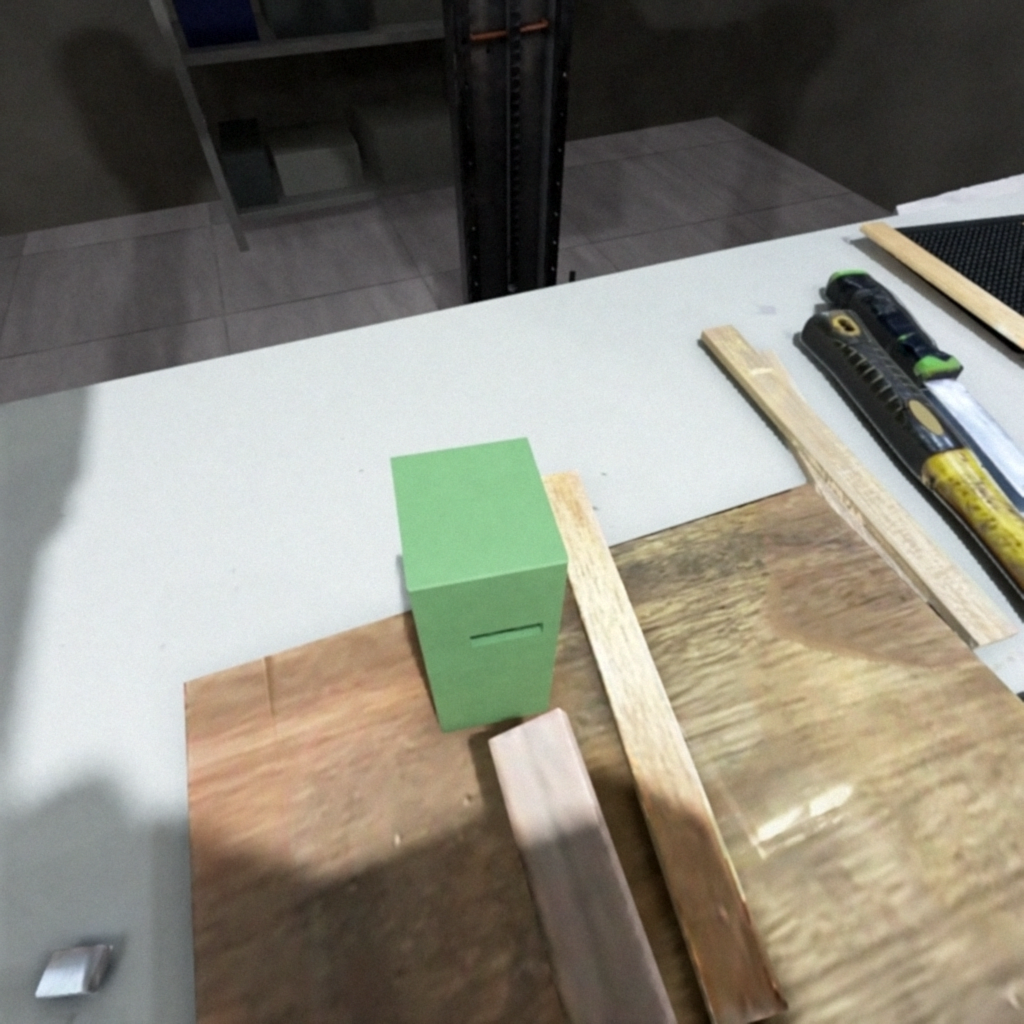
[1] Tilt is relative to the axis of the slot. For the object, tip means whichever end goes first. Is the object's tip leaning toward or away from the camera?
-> It's leaning toward the camera.
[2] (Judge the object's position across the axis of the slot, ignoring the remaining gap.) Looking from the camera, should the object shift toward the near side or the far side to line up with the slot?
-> Far side
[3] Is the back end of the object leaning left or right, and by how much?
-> Right, 4.1°
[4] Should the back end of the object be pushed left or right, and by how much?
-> Left, 4.1°
